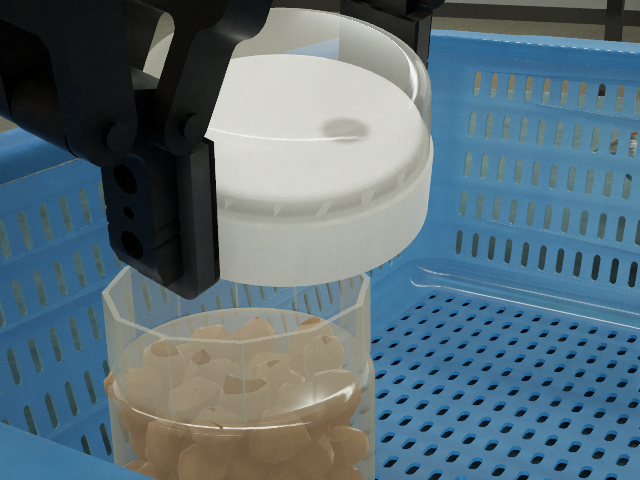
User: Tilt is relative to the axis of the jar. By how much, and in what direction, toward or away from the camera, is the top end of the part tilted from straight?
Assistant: 17° toward the camera

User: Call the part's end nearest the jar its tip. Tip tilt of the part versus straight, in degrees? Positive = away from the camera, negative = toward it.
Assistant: +17°

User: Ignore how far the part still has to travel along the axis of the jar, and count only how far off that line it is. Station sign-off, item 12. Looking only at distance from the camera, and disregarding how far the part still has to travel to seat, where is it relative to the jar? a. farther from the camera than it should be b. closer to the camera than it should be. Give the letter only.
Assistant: a

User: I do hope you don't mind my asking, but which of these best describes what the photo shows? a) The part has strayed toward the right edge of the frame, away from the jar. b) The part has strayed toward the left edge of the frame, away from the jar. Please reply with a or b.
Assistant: a

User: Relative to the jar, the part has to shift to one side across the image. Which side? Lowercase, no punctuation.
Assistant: left
